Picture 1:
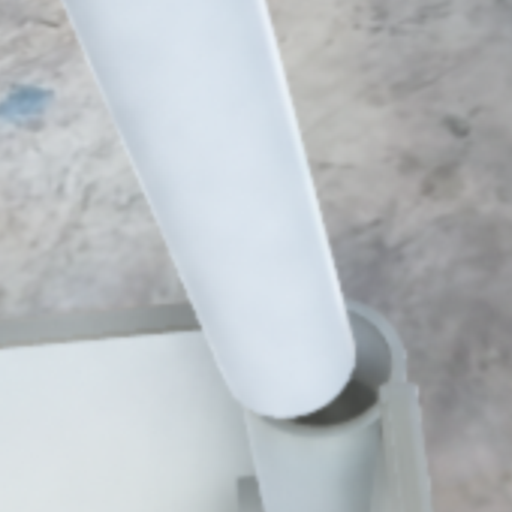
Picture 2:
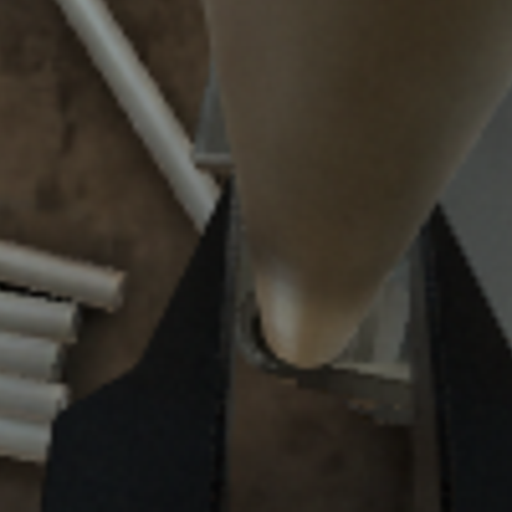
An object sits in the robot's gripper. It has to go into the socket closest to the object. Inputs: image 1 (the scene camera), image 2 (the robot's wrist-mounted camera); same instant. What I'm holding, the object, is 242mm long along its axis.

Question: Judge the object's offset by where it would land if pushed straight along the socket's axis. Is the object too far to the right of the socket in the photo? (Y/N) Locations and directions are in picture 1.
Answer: N

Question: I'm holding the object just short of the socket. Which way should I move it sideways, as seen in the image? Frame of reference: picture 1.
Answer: Right.

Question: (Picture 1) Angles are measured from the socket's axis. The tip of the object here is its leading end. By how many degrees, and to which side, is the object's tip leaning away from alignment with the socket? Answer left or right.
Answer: 5.7 degrees, right
